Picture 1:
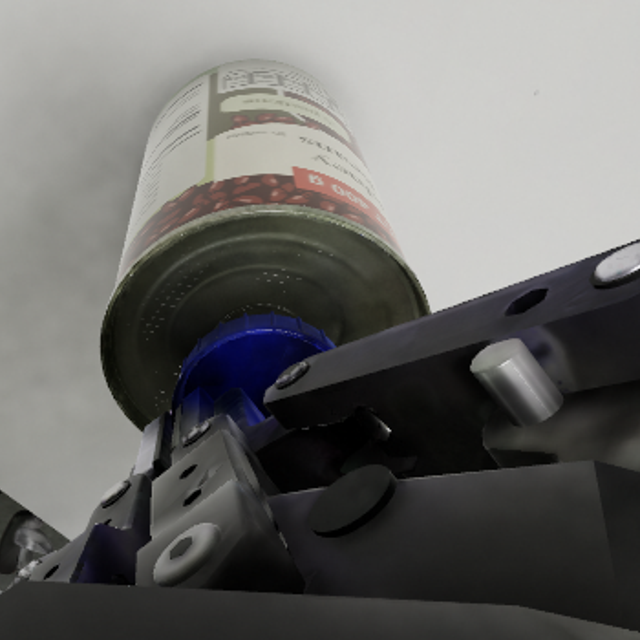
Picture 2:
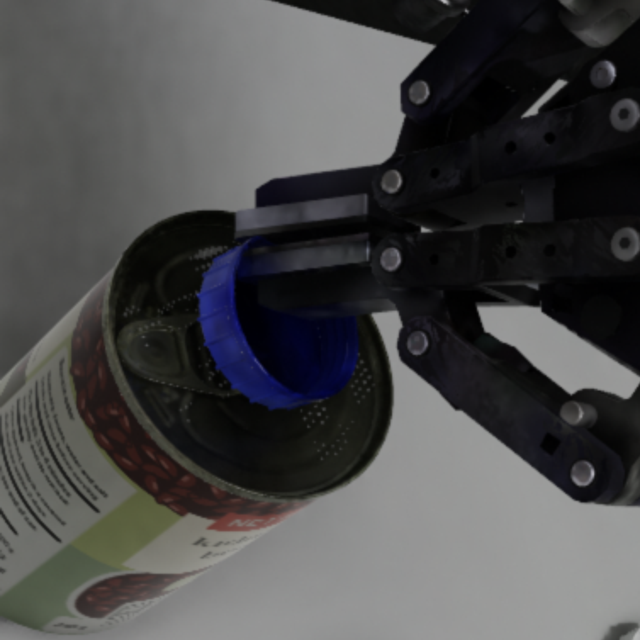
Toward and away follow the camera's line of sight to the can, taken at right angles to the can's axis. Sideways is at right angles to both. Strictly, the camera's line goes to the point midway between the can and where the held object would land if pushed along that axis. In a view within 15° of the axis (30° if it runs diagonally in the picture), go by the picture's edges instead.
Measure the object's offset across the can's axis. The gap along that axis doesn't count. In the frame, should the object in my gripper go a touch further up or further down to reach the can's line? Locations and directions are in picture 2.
down
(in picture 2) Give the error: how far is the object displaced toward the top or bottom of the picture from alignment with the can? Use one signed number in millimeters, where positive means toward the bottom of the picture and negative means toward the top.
-3.7 mm
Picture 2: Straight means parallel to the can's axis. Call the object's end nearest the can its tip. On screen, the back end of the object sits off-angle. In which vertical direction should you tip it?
Up
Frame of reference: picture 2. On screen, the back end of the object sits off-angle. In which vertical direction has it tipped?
Down
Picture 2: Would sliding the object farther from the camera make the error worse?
No
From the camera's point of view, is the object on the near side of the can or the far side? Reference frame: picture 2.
The near side.
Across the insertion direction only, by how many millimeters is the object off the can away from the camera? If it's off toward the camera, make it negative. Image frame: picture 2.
-1.3 mm
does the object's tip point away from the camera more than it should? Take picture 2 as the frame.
no
